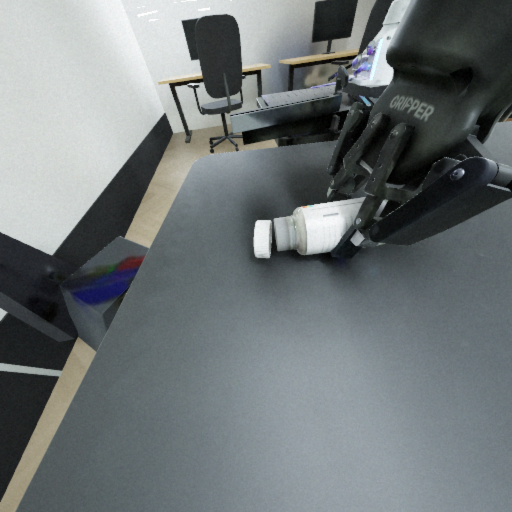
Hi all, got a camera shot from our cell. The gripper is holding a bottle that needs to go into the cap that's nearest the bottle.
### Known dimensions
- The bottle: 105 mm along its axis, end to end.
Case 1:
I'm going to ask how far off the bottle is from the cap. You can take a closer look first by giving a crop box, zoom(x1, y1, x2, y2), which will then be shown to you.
zoom(250, 180, 370, 300)
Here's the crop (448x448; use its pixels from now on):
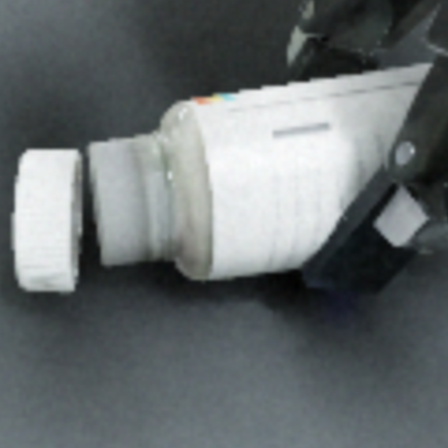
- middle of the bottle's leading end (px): [96, 205]
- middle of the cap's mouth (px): [75, 221]
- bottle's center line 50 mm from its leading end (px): [275, 180]
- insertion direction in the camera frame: [-0.99, -0.04, 0.16]
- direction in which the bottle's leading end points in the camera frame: [-0.99, 0.13, 0.08]
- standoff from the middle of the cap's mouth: 6 mm
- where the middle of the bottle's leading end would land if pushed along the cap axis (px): [77, 205]
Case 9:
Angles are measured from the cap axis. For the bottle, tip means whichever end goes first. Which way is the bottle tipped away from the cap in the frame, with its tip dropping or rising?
dropping
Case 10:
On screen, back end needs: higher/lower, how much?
Lower, 9°
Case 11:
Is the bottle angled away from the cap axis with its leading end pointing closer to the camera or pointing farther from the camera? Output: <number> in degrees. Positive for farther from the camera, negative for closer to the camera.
-5
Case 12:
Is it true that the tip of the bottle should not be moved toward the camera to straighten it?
Yes
